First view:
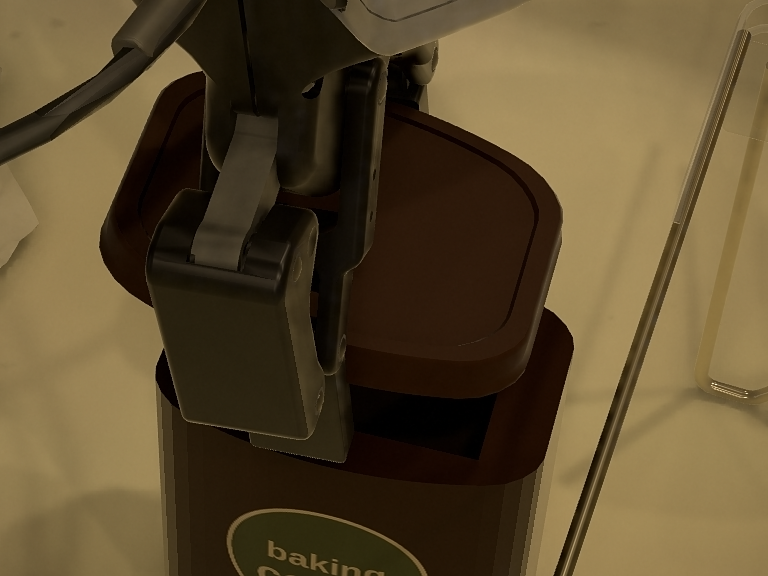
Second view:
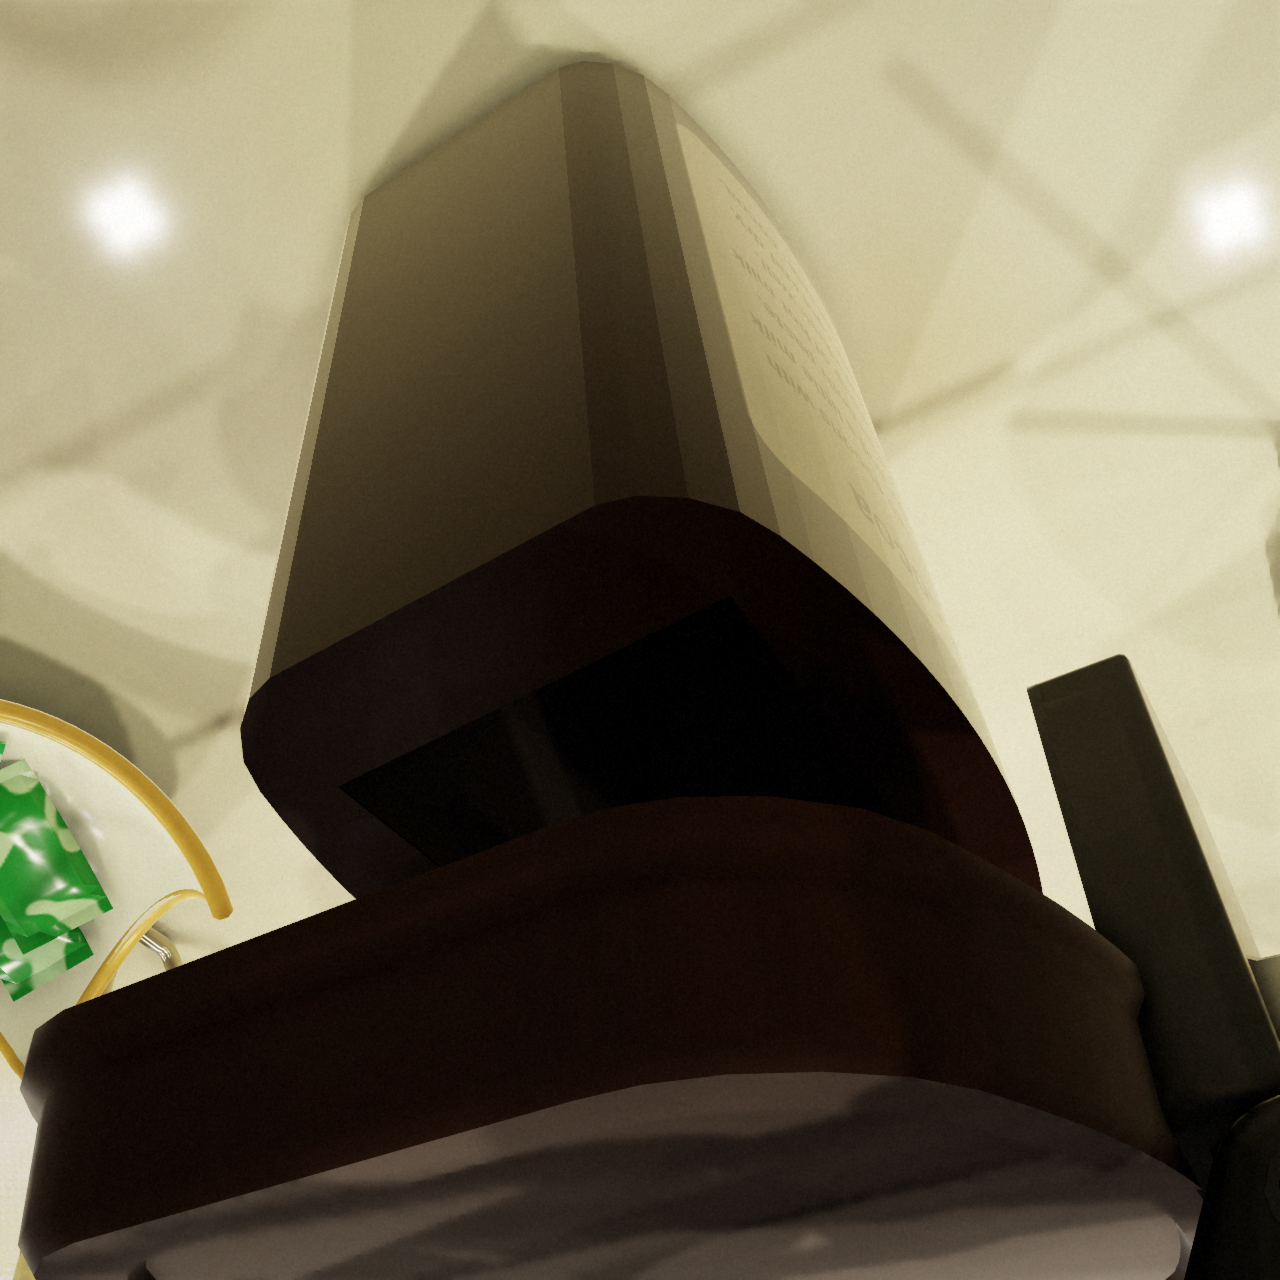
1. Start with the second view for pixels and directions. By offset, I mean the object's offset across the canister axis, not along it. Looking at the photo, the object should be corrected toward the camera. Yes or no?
No
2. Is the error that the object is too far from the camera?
No
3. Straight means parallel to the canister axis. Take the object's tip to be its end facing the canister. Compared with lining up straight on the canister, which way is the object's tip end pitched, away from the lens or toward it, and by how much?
Toward the lens, 8.3°
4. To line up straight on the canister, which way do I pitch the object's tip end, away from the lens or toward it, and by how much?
Away from the lens, 8.3°
